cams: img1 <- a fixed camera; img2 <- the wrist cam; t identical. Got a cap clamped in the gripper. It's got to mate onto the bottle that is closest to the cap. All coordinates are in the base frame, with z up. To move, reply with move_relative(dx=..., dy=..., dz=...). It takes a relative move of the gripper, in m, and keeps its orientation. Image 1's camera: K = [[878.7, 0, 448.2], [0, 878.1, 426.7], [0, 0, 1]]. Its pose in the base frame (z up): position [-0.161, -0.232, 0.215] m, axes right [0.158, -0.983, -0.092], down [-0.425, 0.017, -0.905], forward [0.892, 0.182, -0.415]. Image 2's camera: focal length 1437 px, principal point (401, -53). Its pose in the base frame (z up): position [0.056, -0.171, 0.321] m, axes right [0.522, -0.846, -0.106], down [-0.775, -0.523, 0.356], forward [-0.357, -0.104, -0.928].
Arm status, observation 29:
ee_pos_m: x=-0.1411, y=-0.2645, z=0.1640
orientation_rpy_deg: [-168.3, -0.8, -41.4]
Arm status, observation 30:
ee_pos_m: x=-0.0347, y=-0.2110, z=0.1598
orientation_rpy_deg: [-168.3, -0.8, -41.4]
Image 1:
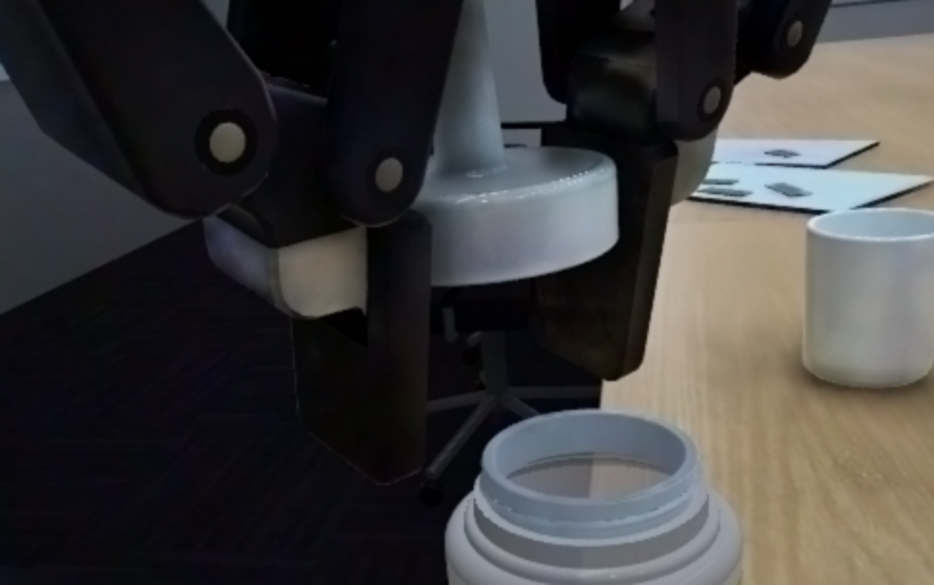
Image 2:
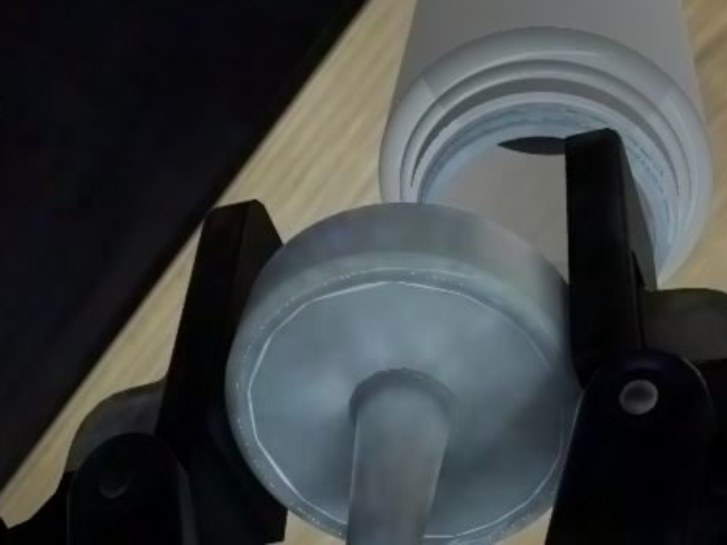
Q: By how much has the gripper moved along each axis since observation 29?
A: x=0.1064, y=0.0535, z=-0.0042
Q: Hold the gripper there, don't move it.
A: move_relative(dx=0.0000, dy=0.0000, dz=0.0000)
